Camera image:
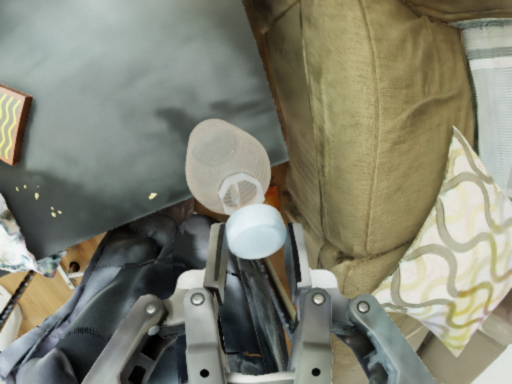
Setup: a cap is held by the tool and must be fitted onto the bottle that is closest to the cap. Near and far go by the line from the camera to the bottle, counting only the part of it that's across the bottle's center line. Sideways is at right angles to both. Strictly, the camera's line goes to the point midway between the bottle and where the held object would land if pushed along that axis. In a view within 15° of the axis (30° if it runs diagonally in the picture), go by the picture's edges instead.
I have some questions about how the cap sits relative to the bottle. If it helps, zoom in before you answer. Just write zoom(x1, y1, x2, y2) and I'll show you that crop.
zoom(200, 140, 320, 260)
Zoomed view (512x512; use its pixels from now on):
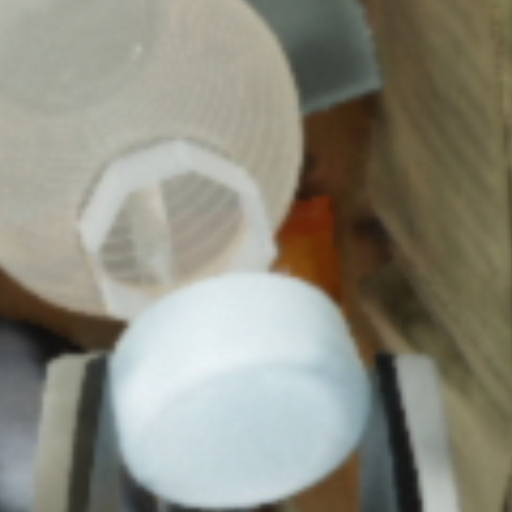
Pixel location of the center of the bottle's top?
[183, 253]
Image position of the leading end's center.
[229, 360]
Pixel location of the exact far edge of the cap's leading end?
[266, 423]
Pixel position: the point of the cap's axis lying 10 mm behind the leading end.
[247, 421]
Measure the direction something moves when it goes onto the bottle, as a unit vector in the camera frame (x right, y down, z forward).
[-0.24, -0.36, 0.90]
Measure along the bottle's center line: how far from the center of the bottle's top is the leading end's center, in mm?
8.6 mm
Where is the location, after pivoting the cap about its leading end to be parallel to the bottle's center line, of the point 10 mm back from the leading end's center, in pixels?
[249, 400]
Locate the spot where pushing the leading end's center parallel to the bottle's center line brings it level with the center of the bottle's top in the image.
[214, 328]
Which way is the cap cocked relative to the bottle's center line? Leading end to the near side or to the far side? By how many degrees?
17.2° to the near side
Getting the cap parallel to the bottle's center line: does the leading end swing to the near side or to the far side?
Far side
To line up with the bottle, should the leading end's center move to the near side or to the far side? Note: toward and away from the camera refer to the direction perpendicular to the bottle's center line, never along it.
Near side
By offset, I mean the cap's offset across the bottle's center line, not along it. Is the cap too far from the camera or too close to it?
Too far from the camera, by 11.7 mm.
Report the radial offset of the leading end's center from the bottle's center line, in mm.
11.8
